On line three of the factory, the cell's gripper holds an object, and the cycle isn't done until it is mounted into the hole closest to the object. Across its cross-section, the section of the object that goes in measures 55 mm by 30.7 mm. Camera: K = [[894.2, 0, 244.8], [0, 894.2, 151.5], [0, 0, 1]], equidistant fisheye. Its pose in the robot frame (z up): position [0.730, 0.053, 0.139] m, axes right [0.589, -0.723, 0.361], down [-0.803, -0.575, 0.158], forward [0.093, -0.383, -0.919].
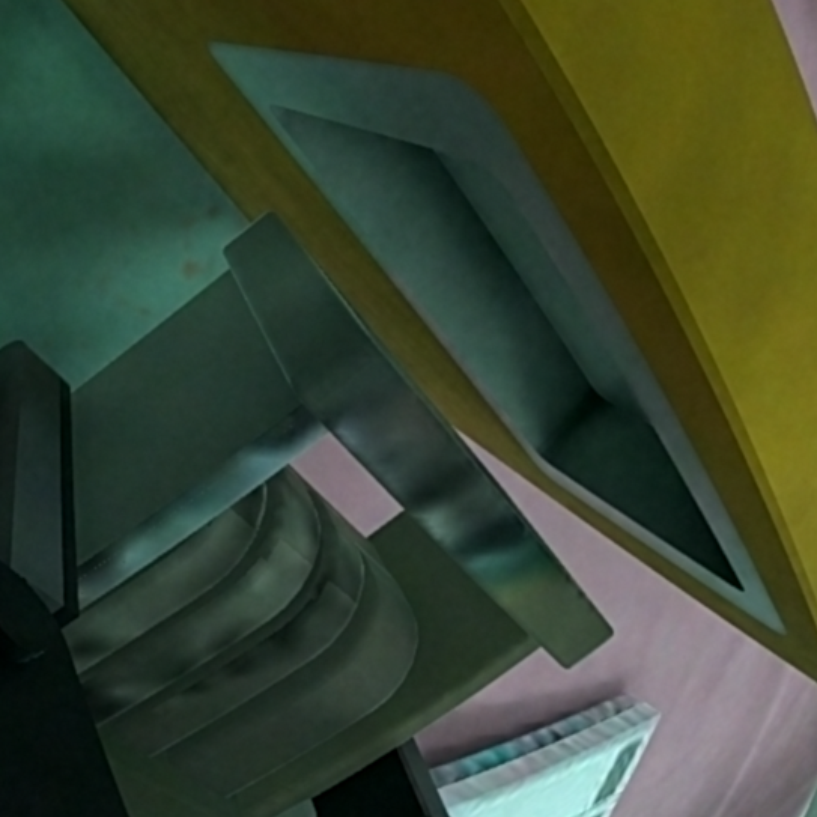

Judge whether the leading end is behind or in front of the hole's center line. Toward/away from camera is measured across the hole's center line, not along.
behind

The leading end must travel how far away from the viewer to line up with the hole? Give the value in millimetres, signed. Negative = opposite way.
-14.6

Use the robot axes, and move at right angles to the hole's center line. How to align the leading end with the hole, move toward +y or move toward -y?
+y

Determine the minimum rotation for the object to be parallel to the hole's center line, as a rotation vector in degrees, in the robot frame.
[2, 10, 0]

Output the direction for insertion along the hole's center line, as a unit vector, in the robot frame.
[0.98, -0.20, 0.00]

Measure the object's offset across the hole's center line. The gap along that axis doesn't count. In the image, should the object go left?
No

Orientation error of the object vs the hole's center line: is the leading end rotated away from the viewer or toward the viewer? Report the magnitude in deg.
toward, 7 degrees

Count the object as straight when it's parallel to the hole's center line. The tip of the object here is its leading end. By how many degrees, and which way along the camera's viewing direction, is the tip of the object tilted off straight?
7° toward the camera

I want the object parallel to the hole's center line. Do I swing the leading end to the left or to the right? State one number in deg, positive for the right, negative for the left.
-8

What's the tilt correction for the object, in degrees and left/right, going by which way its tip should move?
8° left

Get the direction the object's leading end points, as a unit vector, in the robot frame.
[0.96, -0.20, 0.18]

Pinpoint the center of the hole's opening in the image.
[528, 369]

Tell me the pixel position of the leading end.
[457, 436]

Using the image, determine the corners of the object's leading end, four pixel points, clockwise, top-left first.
[268, 202], [504, 488], [621, 638], [367, 335]

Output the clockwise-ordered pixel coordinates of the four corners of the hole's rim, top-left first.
[261, 101], [491, 165], [748, 597], [541, 459]

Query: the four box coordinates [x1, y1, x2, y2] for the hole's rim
[261, 101, 748, 597]

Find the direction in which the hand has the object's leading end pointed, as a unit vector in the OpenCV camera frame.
[0.78, -0.63, 0.00]

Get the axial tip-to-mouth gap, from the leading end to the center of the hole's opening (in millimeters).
7.1 mm

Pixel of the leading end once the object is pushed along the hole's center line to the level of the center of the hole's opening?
[503, 387]
